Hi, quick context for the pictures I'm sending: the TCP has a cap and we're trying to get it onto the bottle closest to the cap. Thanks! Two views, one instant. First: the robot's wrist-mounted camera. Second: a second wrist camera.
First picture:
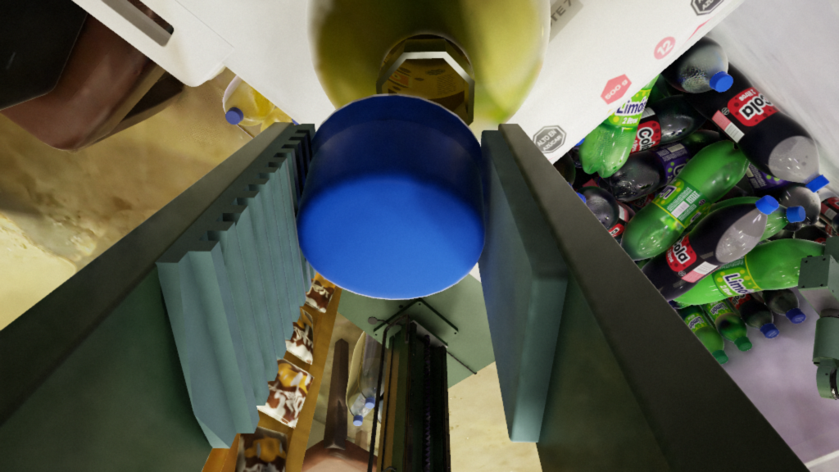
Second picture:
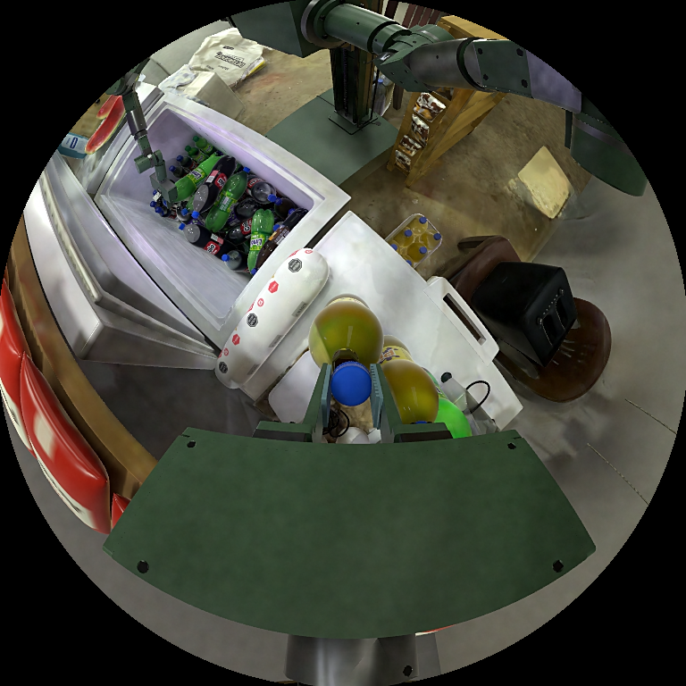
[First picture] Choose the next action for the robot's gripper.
Tilt the cap's rear end 13° nearer to the camera, pivoting on its leading end. Move the cap 5 mm to the right and 2 mm nearer to the camera. Then push it straight on.
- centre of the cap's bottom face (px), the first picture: (396, 172)
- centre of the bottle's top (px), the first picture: (424, 102)
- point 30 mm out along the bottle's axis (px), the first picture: (423, 152)
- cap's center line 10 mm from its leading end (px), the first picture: (393, 210)
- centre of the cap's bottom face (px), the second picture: (351, 381)
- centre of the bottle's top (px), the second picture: (345, 366)
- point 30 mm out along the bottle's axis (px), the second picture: (345, 380)
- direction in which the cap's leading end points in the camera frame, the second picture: [0.02, -0.04, 1.00]
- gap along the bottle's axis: 36 mm
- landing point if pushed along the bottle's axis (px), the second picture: (350, 365)
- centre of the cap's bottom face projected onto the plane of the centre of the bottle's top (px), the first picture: (405, 108)
